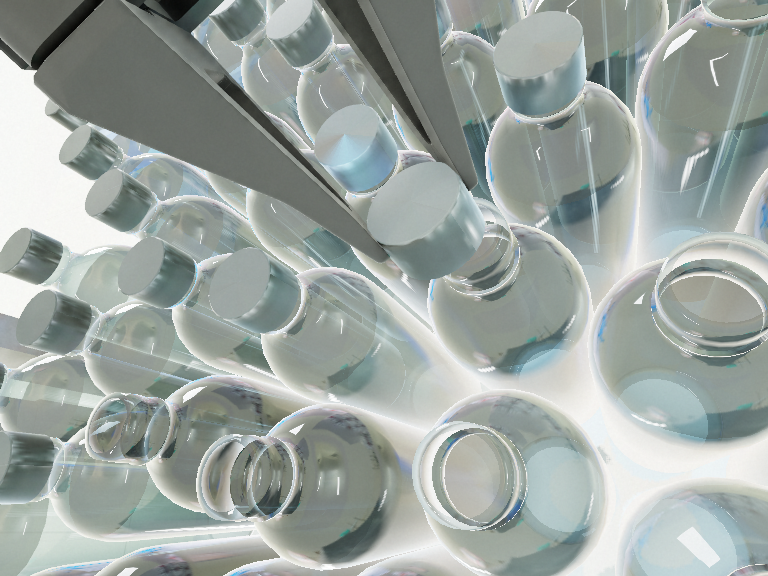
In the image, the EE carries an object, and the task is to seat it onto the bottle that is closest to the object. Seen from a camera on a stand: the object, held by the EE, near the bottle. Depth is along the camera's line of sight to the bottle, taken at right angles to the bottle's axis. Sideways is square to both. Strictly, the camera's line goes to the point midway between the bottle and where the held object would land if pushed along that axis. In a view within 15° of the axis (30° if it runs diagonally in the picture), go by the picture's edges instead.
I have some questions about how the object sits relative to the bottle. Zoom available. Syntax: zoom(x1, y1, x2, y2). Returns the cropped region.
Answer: zoom(340, 130, 560, 350)
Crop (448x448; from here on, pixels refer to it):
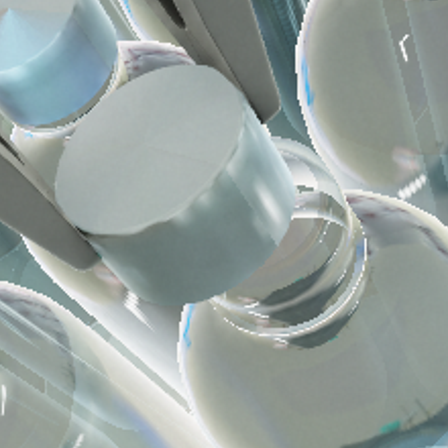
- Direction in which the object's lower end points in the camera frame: [0.52, 0.50, 0.69]
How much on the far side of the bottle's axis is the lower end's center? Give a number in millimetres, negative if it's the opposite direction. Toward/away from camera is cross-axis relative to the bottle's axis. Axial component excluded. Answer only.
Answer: -1.0
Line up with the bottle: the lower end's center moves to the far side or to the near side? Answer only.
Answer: Far side
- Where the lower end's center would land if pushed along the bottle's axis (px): (214, 239)
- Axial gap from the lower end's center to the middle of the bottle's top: 6.0 mm
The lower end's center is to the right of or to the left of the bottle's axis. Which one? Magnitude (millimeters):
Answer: 6.9 mm left
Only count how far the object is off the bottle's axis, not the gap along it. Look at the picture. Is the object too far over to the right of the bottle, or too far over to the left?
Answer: left
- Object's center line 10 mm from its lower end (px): (168, 177)
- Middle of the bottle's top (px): (250, 208)
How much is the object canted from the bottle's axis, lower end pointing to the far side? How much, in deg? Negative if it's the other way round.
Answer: -12
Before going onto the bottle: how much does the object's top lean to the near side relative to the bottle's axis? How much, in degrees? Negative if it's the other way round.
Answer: -12
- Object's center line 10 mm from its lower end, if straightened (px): (175, 186)
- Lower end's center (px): (200, 220)
